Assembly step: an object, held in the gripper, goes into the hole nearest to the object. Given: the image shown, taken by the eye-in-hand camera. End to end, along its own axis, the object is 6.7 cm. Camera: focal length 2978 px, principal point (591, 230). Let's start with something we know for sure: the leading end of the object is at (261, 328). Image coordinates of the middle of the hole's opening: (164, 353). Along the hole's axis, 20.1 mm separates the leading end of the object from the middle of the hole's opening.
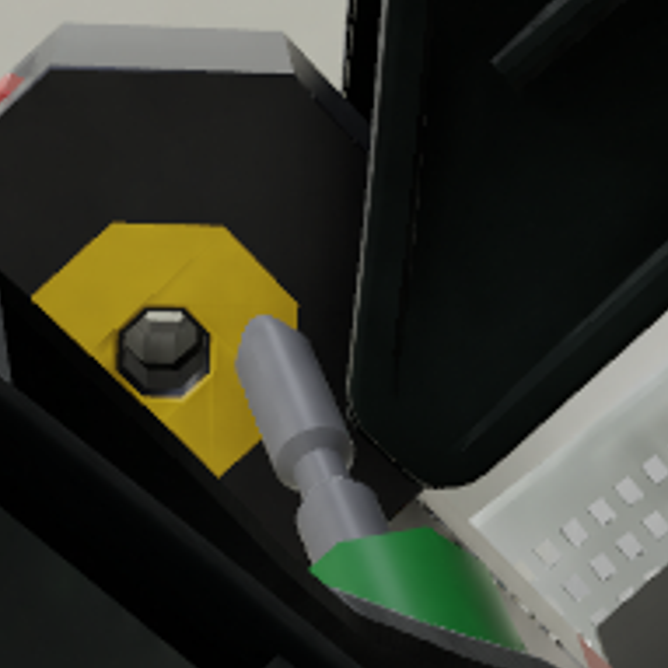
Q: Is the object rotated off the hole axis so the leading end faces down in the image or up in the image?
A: Up
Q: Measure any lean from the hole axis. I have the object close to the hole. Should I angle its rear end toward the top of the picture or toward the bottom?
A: Top
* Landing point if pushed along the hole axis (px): (253, 275)
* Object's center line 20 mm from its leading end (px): (328, 492)
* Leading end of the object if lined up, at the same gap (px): (164, 413)
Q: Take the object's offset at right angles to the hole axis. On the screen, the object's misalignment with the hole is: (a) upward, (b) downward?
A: (a) upward
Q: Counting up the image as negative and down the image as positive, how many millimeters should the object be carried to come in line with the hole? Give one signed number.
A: +6.4 mm
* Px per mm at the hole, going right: 12.1
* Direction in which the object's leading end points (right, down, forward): [-0.33, -0.56, 0.76]
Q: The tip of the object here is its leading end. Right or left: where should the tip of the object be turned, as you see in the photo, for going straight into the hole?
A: right
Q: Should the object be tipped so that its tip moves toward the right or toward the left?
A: Its tip should move toward the right.
